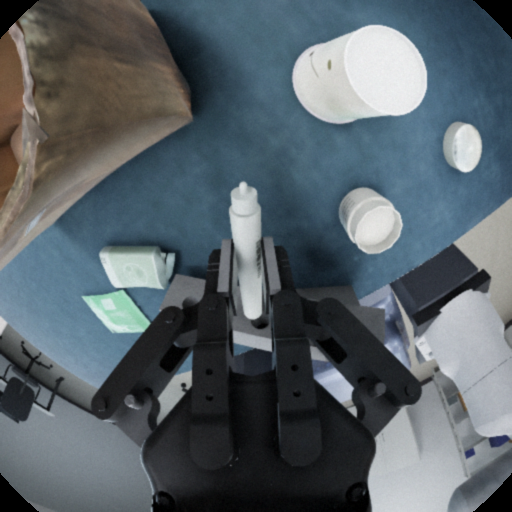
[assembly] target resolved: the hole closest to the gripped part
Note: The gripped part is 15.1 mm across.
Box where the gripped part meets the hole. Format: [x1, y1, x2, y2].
[210, 260, 310, 360]
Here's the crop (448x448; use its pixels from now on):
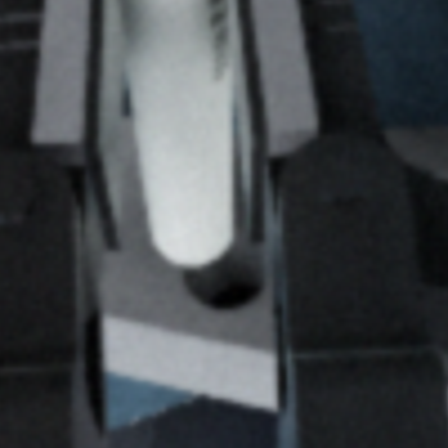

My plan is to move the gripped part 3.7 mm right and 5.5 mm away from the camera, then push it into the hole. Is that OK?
Not yet. That move goes the wrong way. Swing the gripped part's back end 7° left, pivoting on its leading end. Shift the gripped part 3.7 mm right and 5.5 mm towards the camera. Then slide it straight in.
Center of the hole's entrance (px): (225, 268)
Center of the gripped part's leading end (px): (192, 230)
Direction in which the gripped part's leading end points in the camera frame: [0.03, 0.65, 0.76]
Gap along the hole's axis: 9.7 mm
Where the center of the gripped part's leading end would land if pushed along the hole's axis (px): (199, 249)
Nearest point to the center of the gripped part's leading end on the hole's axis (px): (219, 249)
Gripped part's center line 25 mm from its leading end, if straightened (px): (171, 170)
